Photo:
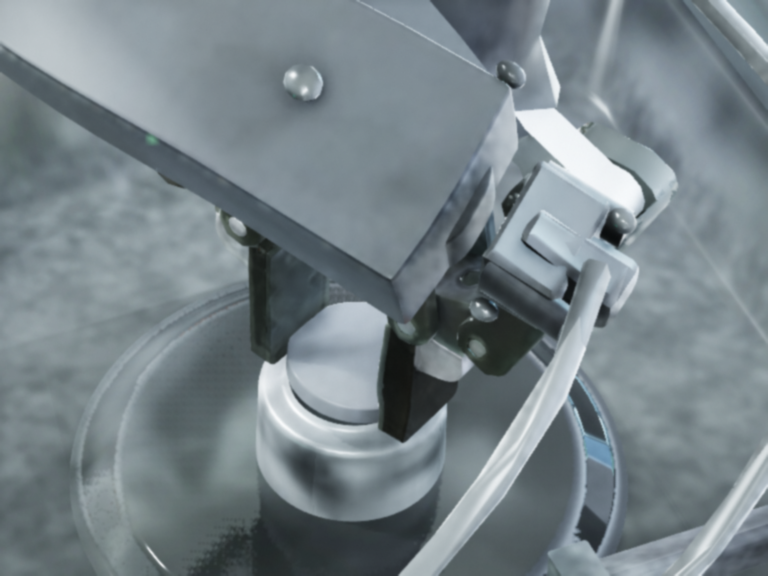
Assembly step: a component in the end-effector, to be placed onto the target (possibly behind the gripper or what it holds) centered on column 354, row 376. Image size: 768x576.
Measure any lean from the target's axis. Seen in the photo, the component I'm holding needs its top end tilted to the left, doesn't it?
Yes

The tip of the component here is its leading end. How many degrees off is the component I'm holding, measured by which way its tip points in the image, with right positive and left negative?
-1.5°

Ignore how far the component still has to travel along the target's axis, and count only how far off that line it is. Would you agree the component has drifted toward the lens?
Yes

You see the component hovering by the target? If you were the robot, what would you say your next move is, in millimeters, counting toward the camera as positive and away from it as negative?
-3 mm

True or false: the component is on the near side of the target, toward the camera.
True

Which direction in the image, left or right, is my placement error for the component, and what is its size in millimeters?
Right, 1 mm

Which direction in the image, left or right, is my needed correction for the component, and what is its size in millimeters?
Left, 1 mm

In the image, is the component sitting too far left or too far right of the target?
Right
